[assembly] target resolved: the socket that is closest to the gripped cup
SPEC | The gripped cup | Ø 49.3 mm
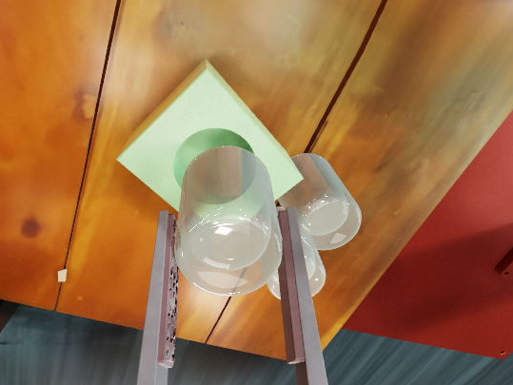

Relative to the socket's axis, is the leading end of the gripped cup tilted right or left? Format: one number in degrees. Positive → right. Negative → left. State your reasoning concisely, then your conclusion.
Leading end at (226, 188)
50 mm back along its center line: (227, 235)
If it were straight, that would be at (234, 241)
The difference has a component of 5.9 px left
At about 2.37 px/mm, that's 5.9 / 2.37 = 2.5 mm
Its tail end leans asin(2.5 / 50) = 3° that way, so its leading end points right
So: 3

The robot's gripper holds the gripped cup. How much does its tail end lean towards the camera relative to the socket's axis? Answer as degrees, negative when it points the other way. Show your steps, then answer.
If it were straight, the gripped cup would be seen about 27° from end-on
It's seen about 23° from end-on
Its tail end leans 27 - 23 = 4° towards the camera, so its leading end points away from the camera
So: 4

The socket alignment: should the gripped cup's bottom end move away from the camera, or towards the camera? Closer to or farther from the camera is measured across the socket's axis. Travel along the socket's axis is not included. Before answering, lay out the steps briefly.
Leading end at (226, 188), socket at (215, 168)
Gap along the axis ≈ 23.2 mm
Pushed straight in, it lands at (223, 171)
Its miss has a component of 3.8 px away from the camera
Scale that way ≈ 1.49 px/mm
Offset = 3.8 / 1.49 = 2.6 mm
So: towards
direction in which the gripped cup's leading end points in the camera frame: [0.00, -0.44, 0.90]
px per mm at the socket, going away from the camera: 1.5
